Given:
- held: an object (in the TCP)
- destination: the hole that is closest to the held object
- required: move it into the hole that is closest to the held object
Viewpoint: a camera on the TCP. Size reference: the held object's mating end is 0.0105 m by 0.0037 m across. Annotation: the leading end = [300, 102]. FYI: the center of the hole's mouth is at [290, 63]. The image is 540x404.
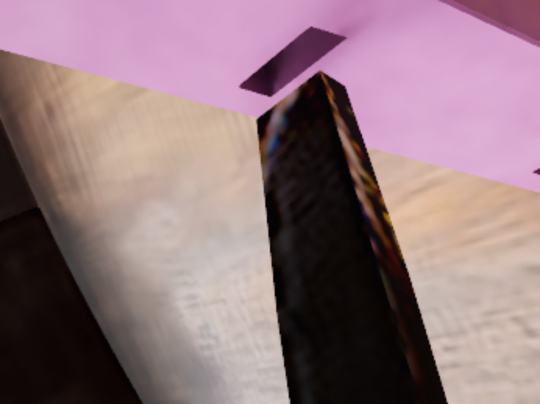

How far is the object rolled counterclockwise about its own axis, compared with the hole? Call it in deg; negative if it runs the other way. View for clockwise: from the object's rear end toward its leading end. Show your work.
Across its leading end, its midline runs from [268, 126] to [333, 77]
Matched to the hole, that would run from [271, 128] to [330, 75]
So it's rolled about 6° clockwise
=> -6
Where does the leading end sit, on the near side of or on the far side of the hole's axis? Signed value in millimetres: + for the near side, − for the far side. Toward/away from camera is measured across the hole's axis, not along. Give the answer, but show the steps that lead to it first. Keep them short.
Leading end at [300, 102], hole at [290, 63]
Gap along the axis ≈ 4.4 mm
Pushed straight in, it lands at [291, 66]
Its miss has a component of 3.4 px to the far side
Scale that way ≈ 5.34 px/mm
Offset = 3.4 / 5.34 = 0.6 mm
=> -0.6
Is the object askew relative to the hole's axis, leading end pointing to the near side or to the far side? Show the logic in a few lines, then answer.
If it were straight, the object would be seen about 60° from end-on
It's seen about 47° from end-on
Its rear end leans 60 - 47 = 13° to the near side, so its leading end points to the far side
=> Far side
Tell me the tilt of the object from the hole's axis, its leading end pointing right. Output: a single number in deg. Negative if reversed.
2
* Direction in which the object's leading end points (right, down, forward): [-0.08, -0.77, 0.64]
